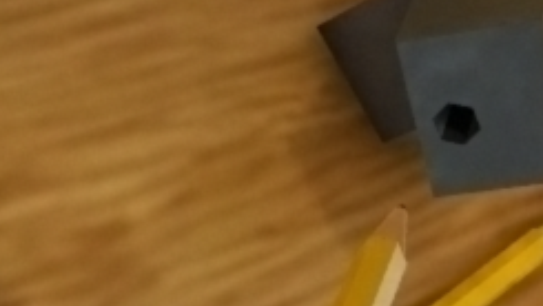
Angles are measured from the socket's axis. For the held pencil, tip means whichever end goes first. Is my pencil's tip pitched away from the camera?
No.
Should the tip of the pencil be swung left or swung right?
It should be swung left.
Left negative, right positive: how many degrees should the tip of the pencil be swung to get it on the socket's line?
-2°
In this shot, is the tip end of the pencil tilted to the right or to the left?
It's tilted to the right.
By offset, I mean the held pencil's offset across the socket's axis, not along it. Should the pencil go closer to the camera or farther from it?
Farther
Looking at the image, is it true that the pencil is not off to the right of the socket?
Yes
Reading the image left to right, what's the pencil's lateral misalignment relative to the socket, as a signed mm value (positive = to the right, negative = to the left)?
-4.3 mm
